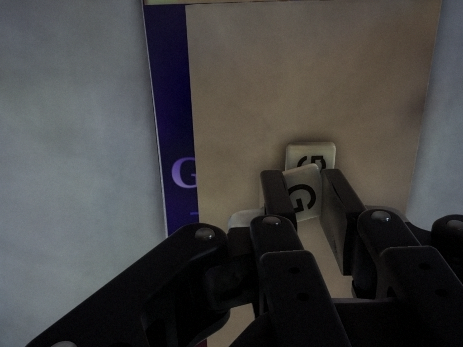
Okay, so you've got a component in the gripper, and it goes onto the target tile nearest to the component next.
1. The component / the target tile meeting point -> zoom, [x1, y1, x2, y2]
[220, 110, 380, 270]
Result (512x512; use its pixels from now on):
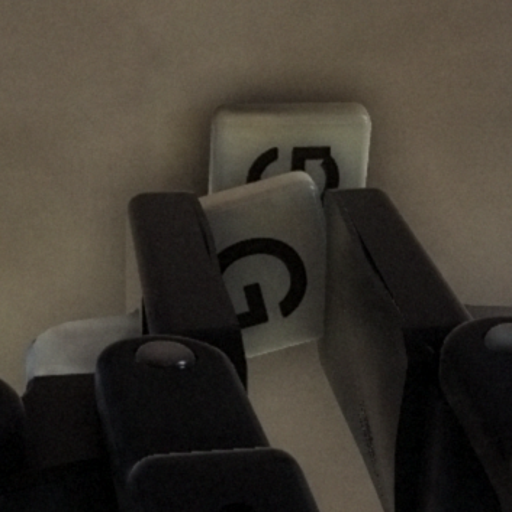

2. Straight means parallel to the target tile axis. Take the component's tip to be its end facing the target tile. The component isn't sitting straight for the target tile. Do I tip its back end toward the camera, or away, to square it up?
Away

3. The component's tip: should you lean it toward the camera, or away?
toward

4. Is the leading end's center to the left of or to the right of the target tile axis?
Left

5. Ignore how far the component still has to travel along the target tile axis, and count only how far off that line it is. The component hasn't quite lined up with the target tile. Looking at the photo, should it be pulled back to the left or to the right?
It should be pulled back to the right.

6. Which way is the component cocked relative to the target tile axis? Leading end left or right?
Left

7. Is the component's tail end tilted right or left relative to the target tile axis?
Right

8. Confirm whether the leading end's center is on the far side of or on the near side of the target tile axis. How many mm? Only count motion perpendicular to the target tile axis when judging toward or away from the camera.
Far side, 0.2 mm

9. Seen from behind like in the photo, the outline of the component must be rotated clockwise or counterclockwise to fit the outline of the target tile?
clockwise

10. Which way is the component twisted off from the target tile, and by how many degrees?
Counterclockwise, 15°

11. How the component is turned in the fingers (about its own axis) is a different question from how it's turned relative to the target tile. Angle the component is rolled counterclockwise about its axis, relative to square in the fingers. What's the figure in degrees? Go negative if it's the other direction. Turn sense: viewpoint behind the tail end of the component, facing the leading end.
+14
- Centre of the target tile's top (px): (290, 186)
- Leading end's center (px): (245, 264)
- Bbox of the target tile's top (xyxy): [209, 113, 375, 255]
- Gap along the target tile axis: 14.7 mm
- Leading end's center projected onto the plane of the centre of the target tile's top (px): (229, 206)
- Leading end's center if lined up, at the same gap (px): (310, 242)
